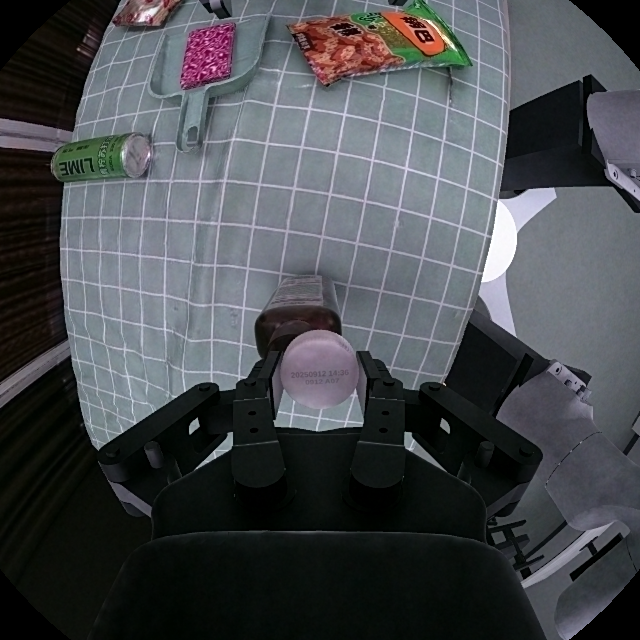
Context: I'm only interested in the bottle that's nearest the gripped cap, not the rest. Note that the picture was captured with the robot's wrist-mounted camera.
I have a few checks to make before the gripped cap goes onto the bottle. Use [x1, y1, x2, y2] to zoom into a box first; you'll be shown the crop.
[200, 270, 390, 460]
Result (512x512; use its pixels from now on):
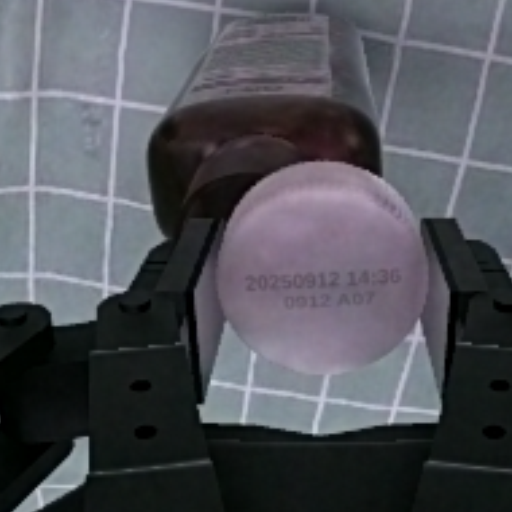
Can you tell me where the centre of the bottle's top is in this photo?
(250, 245)
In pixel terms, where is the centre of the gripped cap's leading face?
(322, 256)
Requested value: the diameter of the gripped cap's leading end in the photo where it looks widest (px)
199 px
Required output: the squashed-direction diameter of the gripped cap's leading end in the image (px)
182 px
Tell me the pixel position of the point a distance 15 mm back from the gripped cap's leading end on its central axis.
(322, 286)
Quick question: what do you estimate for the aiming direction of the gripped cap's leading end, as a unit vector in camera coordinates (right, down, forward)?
[0.00, -0.24, 0.97]
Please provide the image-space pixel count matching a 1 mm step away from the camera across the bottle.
4.0
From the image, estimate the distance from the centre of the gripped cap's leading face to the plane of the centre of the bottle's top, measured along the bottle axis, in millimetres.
7.4 mm
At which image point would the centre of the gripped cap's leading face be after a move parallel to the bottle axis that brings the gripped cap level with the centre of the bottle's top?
(322, 239)
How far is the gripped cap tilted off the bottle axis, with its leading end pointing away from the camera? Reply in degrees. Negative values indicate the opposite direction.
6
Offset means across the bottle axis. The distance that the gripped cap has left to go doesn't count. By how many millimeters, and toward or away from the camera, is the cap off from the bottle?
3.2 mm toward the camera.
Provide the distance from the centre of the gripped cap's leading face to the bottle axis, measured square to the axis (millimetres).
15.8 mm
